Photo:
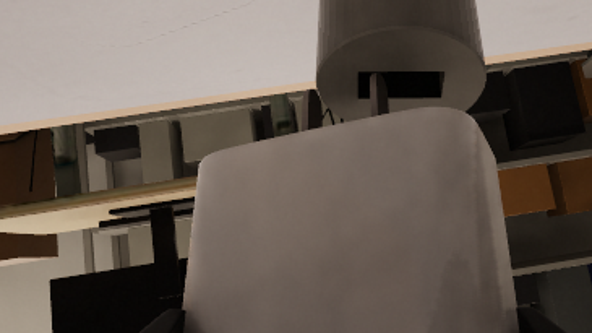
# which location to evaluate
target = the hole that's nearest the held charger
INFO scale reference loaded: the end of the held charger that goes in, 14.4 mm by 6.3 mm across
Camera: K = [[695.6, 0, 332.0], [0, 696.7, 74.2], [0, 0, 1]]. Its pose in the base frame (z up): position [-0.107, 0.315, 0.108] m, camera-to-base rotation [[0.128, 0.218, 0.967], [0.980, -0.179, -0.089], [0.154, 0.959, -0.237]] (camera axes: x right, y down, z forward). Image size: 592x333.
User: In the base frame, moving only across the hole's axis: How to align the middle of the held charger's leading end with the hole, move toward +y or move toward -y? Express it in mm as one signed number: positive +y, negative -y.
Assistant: +9
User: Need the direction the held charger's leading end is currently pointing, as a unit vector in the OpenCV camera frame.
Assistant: [0.00, -0.83, 0.56]
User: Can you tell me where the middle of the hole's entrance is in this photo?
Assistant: (400, 85)
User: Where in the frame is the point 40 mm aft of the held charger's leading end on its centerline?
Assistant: (347, 304)
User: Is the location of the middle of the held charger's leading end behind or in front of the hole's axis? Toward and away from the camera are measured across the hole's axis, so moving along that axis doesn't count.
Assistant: In front
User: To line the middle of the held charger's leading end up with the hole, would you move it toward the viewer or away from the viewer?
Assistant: Away
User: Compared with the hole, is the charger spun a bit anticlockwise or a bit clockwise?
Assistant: anticlockwise
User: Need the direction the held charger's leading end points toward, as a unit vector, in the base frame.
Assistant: [0.36, 0.10, -0.93]
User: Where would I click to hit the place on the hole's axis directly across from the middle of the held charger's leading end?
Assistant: (401, 104)
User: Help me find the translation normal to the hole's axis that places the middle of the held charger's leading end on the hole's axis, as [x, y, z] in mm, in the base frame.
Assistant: [6.9, 9.5, 4.4]
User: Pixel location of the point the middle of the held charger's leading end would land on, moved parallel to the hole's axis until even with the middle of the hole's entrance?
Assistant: (345, 64)
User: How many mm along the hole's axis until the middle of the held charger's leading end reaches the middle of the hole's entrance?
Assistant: 5 mm
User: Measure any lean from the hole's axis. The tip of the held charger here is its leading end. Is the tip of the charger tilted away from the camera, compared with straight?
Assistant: No
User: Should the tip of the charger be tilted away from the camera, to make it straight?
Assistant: Yes
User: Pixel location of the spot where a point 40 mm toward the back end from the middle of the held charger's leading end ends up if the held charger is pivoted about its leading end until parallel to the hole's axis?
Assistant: (342, 296)
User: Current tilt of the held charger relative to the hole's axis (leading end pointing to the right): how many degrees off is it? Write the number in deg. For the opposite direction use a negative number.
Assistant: -1
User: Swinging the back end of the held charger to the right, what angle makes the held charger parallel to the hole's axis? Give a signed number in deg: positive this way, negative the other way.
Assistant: -1
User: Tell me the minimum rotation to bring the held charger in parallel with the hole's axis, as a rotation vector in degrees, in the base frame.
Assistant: [1, -5, 0]
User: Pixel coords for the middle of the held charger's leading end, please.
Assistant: (345, 83)
